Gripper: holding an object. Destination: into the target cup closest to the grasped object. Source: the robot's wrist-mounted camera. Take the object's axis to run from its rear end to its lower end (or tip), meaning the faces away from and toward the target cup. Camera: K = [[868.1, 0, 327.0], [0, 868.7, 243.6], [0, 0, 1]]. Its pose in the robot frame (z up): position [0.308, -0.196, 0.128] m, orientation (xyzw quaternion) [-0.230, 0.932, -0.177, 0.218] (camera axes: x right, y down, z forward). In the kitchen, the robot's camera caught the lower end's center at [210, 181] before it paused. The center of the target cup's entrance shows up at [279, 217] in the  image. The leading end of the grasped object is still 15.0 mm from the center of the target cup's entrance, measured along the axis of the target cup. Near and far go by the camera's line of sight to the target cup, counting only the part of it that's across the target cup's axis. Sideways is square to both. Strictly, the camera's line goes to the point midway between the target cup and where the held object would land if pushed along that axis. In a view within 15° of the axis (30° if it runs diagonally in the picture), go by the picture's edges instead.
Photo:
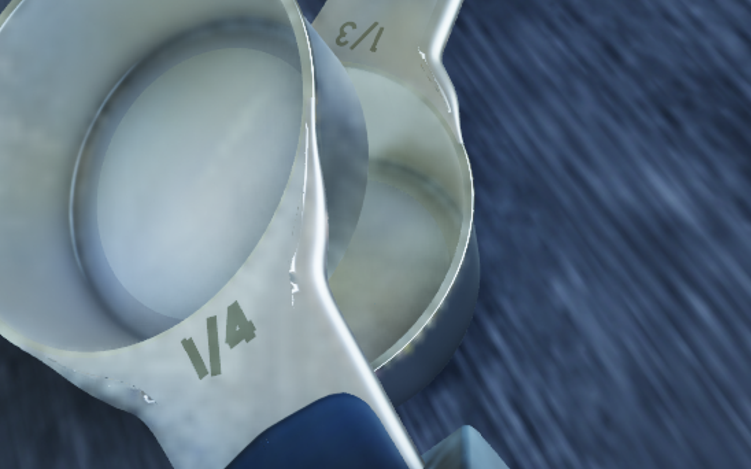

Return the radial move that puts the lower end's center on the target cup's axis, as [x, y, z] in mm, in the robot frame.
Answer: [-4.4, -3.3, 0.0]

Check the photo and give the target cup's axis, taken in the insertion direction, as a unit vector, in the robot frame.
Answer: [0.00, 0.00, -1.00]

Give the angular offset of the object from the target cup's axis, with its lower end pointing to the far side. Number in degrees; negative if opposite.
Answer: +6

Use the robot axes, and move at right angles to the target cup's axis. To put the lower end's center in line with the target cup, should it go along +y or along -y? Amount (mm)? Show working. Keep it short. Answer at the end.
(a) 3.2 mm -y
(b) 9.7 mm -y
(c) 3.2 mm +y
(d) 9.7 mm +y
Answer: Move right ≈ 4.6 mm, along [-0.36, -0.93, 0.00]
Move to the far side ≈ -2.9 mm, along [0.93, -0.36, 0.00]
y: 4.6 × -0.93 + -2.9 × -0.36 = -3.2 mm
=> a

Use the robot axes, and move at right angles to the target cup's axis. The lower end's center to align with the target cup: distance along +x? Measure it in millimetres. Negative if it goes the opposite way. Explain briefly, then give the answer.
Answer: Move right ≈ 4.6 mm, along [-0.36, -0.93, 0.00]
Move to the far side ≈ -2.9 mm, along [0.93, -0.36, 0.00]
x: 4.6 × -0.36 + -2.9 × 0.93 = -4.4 mm
=> -4.4

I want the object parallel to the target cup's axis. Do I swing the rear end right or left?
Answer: right

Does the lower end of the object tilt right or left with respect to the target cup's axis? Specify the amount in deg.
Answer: right, 13°

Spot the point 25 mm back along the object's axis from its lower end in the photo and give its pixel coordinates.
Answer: [105, 131]

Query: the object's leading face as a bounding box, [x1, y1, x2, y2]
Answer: [73, 17, 371, 357]

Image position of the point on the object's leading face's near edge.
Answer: [317, 301]

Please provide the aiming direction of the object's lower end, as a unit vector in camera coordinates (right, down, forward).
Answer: [0.43, 0.20, 0.88]

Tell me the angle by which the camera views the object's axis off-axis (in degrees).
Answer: 37°

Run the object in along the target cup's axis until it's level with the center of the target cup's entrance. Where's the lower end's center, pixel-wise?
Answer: [249, 225]
